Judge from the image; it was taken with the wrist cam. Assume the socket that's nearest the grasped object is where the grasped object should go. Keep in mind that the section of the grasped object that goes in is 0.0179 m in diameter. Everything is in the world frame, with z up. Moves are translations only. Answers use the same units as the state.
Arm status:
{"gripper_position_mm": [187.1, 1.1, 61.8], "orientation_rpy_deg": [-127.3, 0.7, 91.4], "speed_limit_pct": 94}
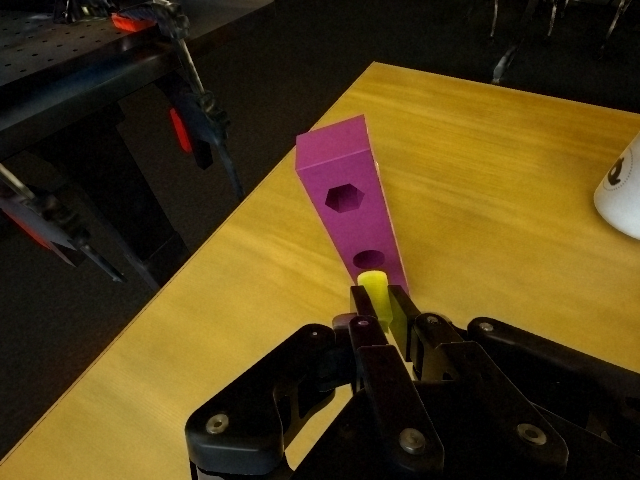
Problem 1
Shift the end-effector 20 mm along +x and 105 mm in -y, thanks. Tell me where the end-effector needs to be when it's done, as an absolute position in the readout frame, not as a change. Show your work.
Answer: Now at [187.1, 1.1, 61.8]
Move by [20.0, -105.0, 0.0]
x: 187.1 + 20.0 = 207.1
y: 1.1 - 105.0 = -103.9
z: 61.8 + 0.0 = 61.8
Final answer: [207.1, -103.9, 61.8]

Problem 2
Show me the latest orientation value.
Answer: [-127.3, 0.7, 91.4]
